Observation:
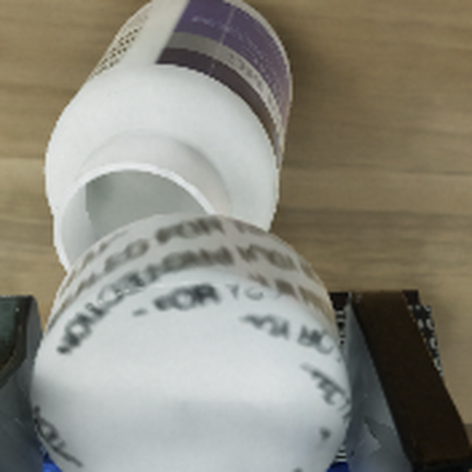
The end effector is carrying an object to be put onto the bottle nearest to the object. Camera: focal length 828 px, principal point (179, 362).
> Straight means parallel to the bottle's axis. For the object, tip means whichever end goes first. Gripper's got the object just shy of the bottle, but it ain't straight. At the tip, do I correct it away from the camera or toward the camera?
Toward

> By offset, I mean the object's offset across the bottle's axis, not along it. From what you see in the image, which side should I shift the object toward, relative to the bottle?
The left

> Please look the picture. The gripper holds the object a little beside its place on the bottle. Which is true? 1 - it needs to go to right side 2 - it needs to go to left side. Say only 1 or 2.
2

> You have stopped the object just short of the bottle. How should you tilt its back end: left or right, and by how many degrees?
Left, 7.2°

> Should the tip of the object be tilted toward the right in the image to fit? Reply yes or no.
yes

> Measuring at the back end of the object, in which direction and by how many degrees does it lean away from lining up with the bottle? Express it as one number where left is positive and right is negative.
-7.2°

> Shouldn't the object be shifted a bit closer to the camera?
No

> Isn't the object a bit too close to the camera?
Yes
